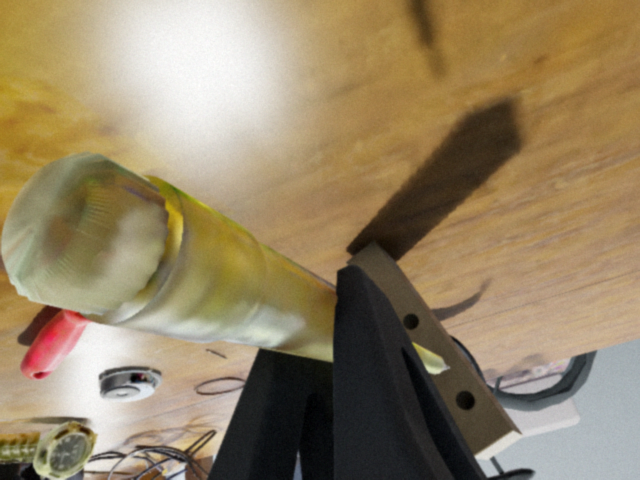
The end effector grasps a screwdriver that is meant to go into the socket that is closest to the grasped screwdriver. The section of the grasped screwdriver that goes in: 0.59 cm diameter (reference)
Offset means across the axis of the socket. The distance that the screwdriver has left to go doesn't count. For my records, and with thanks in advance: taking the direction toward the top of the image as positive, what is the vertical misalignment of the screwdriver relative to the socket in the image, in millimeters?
+6.1 mm

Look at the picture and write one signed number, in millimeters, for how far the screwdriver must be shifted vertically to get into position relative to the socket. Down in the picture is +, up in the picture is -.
+6.1 mm

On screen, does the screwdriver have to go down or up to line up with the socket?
Down

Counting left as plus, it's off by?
-1.7 mm

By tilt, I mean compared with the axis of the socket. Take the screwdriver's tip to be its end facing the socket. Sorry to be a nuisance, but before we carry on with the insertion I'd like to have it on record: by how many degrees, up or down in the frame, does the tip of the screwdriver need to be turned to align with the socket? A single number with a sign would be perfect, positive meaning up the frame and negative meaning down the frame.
-5.3°
